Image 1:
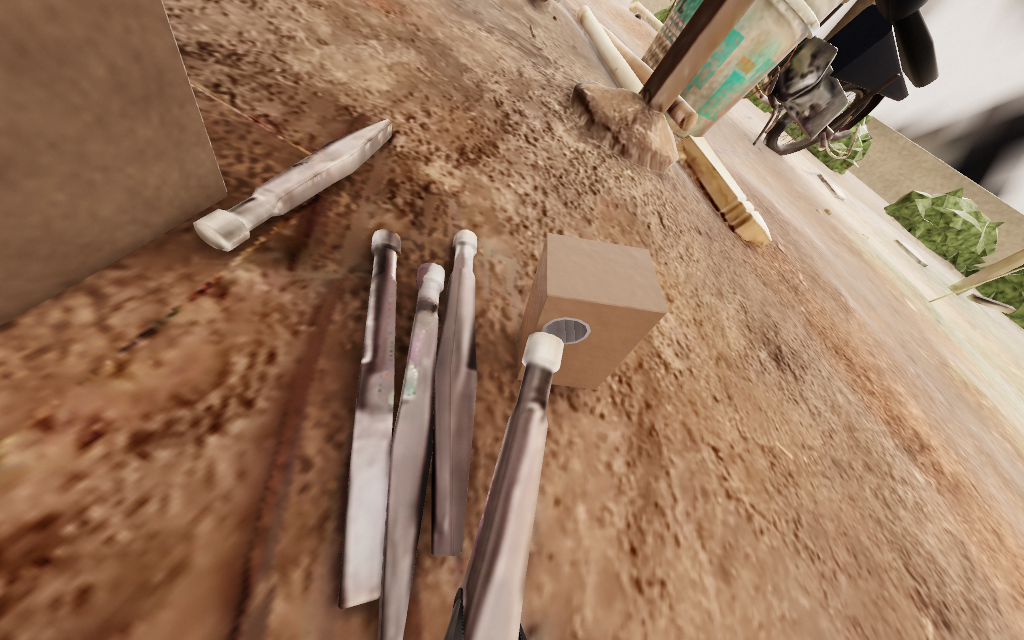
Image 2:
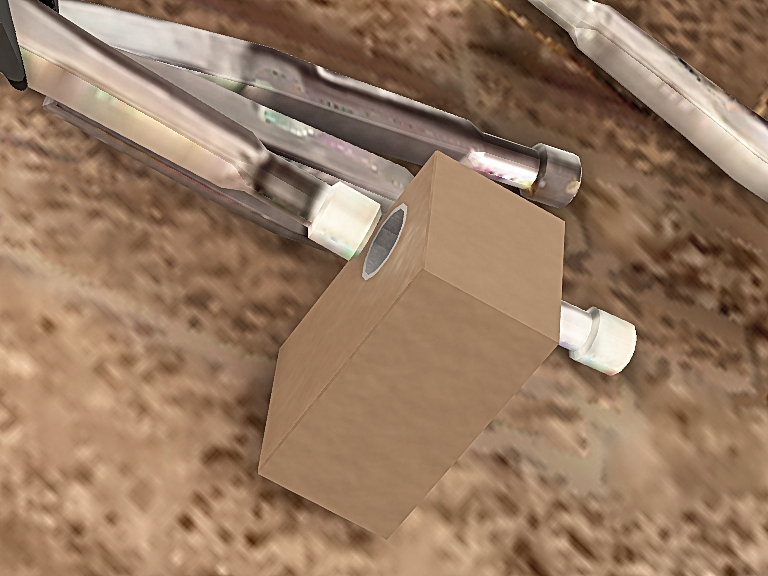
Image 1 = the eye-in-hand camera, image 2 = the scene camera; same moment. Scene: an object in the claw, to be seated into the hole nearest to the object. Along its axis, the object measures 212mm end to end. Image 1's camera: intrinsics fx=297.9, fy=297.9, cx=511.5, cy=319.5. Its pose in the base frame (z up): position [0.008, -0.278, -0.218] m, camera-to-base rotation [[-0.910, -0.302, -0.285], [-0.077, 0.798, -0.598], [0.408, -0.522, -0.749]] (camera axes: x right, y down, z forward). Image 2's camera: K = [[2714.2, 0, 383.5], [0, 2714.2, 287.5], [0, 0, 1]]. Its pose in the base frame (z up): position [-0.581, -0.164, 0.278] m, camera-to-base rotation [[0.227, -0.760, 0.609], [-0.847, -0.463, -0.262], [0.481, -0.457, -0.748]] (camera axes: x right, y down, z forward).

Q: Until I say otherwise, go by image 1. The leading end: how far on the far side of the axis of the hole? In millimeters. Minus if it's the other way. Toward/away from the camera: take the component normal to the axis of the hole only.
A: 4
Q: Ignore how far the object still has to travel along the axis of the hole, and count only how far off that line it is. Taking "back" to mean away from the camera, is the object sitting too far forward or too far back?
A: too far back
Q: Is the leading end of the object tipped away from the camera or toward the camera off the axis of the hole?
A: toward
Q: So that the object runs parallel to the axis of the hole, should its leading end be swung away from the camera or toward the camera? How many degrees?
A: away, 2.6°
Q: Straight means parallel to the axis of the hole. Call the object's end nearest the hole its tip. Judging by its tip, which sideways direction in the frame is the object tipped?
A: Right
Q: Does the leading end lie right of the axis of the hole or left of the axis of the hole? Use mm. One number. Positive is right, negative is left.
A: -11
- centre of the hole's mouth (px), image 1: (565, 331)
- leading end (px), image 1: (546, 339)
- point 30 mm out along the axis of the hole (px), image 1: (567, 382)
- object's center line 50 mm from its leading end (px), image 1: (526, 428)
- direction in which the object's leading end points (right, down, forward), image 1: [0.25, -0.82, 0.52]
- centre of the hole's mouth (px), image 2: (384, 241)
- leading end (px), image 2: (369, 235)
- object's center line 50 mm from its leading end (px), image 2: (227, 154)
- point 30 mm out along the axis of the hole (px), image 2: (300, 195)
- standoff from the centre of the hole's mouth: 2 mm
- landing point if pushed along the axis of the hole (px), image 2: (375, 238)
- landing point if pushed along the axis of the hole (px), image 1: (546, 336)
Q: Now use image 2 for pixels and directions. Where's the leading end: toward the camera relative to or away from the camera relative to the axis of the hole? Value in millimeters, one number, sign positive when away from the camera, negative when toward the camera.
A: 12
